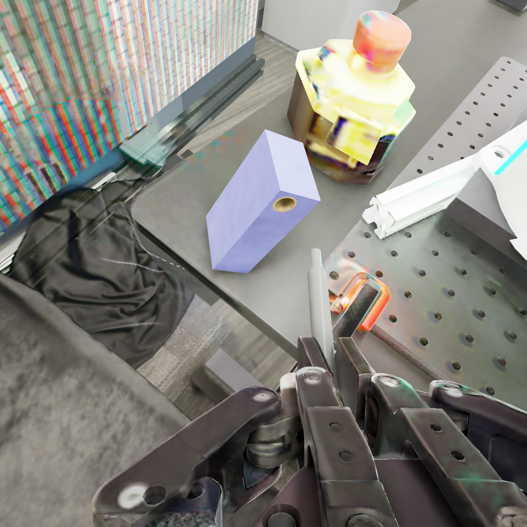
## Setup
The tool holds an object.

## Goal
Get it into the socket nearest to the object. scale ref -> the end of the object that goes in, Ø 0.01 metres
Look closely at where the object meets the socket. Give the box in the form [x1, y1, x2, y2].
[210, 160, 380, 330]
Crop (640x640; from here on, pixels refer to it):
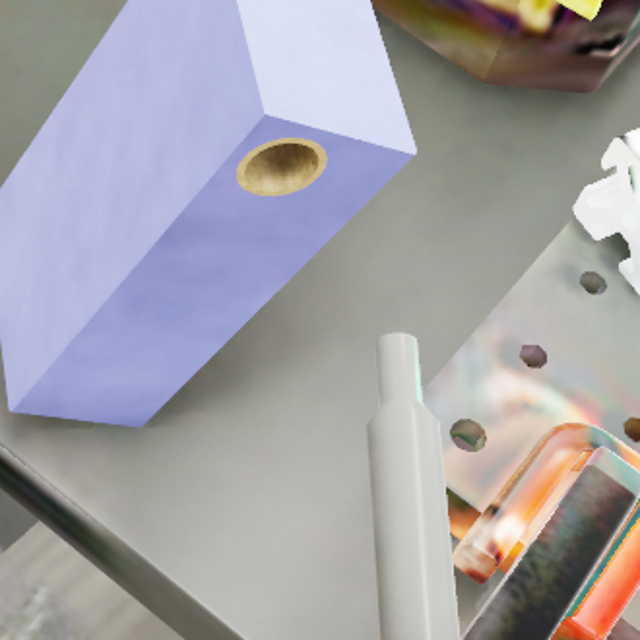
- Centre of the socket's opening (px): [281, 167]
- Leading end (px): [395, 343]
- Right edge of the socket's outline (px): [318, 157]
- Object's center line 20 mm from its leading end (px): [406, 472]
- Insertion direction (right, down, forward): [-0.17, -0.86, 0.48]
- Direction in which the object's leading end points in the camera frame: [-0.01, -0.89, 0.45]
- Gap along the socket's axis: 33 mm
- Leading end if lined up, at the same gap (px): [327, 350]
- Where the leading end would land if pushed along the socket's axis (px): [345, 161]
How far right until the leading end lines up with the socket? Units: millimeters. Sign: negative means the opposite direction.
-10
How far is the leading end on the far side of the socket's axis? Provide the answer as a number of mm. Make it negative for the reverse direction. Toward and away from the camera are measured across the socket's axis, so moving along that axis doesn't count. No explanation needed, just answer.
3
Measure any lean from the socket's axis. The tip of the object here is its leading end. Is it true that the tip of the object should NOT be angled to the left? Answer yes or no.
no
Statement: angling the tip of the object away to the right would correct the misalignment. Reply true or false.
false
